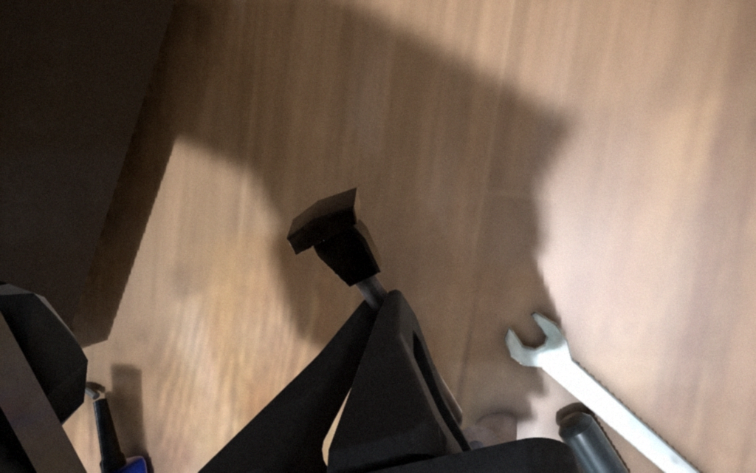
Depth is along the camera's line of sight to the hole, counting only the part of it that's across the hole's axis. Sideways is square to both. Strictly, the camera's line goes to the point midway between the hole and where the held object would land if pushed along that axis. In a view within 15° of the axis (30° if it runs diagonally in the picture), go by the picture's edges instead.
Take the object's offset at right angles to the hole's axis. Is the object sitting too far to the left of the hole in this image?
No
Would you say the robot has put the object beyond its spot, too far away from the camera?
Yes
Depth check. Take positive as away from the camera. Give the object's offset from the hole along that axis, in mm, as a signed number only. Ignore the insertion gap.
+2.2
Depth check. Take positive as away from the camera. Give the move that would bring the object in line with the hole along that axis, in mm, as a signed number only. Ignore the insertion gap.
-2.2
